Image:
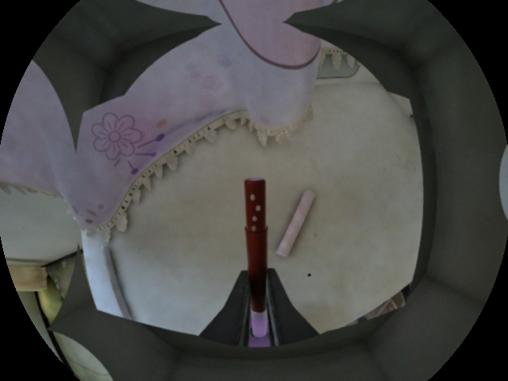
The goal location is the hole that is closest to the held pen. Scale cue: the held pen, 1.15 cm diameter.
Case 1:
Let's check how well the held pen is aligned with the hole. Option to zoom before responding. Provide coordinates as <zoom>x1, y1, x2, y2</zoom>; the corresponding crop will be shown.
<zoom>210, 270, 310, 370</zoom>
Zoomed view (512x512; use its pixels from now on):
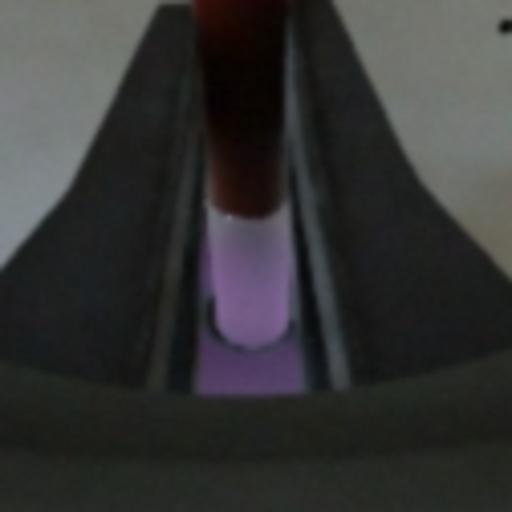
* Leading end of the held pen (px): (252, 320)
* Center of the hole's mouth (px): (251, 311)
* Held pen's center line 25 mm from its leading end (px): (250, 247)
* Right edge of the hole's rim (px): (296, 309)
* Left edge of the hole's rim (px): (205, 313)
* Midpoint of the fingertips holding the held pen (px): (243, 26)
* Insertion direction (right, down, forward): [0.04, 0.95, 0.30]
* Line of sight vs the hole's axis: 27°
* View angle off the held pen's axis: 28°
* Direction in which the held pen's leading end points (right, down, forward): [0.03, 0.96, 0.29]
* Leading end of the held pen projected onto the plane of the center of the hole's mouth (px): (252, 321)

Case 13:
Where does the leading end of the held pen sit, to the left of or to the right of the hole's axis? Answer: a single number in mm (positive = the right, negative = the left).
0

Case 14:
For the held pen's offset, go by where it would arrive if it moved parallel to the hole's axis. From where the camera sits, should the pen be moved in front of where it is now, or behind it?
behind

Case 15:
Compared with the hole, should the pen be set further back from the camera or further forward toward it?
Further back
